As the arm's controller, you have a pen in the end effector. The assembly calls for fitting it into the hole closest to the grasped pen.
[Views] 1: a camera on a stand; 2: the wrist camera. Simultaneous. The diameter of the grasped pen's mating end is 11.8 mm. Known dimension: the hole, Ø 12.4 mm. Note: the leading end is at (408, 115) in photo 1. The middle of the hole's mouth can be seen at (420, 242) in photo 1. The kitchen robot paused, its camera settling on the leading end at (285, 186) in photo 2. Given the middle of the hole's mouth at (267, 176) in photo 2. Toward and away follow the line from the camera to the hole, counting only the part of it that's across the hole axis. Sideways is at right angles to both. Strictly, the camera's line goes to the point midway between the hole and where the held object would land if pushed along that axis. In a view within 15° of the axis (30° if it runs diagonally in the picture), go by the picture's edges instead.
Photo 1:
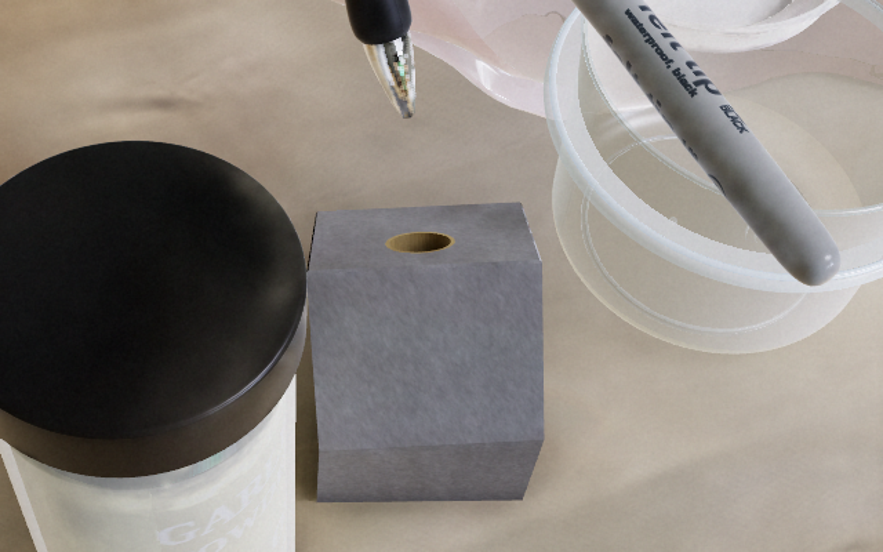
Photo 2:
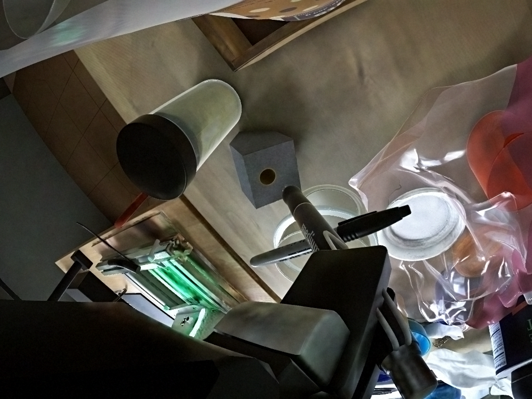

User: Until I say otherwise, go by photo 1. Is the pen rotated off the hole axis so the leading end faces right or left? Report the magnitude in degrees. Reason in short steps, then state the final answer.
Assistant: Leading end at (408, 115)
20 mm back along its center line: (382, 23)
If it were straight, that would be at (403, 13)
The difference has a component of 21.5 px left
At about 5.23 px/mm, that's 21.5 / 5.23 = 4.1 mm
Its rear end leans asin(4.1 / 20) = 12° that way, so its leading end points right
Answer: Right, 12°
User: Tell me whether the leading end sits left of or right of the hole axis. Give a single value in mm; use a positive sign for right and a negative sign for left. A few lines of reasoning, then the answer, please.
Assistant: Leading end at (408, 115), hole at (420, 242)
Gap along the axis ≈ 25.4 mm
Pushed straight in, it lands at (413, 238)
Its miss has a component of 6.4 px left
Scale that way ≈ 4.93 px/mm
Offset = 6.4 / 4.93 = 1.3 mm
Answer: -1.3
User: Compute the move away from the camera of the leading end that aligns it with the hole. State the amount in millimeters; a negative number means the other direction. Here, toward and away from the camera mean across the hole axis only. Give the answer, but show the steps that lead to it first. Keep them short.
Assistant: Photo 1: leading end at (408, 115), hole at (420, 242)
Photo 2: leading end at (285, 186), hole at (267, 176)
Let g be the gap along the axis, d the offset away from photo 1's camera, and s the offset to the right in photo 1
s ≈ -1.3 mm
In photo 1 it looks 25.1 mm out along the axis: 0.95 g + 0.31 d = 25.1
In photo 2 it looks -3.2 mm across the axis (down is positive): -0.84 d + 0.54 s = -3.2
Solving: g = 25.5 mm, d = 3.0 mm
Answer: -3.0
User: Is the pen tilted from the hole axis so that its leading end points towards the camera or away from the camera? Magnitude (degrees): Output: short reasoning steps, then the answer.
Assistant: If it were straight, the pen would be seen about 77° from end-on
It's seen about 64° from end-on
Its rear end leans 77 - 64 = 13° towards the camera, so its leading end points away from the camera
Answer: Away, 13°
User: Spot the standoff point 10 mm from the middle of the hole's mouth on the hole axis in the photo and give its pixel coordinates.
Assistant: (418, 194)
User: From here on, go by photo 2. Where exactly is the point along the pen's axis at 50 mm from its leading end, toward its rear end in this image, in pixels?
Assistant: (303, 212)
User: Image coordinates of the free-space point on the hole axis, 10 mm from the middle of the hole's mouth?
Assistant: (273, 181)
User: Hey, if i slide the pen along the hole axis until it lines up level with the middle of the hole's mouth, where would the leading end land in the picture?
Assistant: (271, 174)
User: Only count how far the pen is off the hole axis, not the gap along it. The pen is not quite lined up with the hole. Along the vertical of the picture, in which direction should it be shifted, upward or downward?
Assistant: Downward
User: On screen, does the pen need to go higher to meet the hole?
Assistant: No
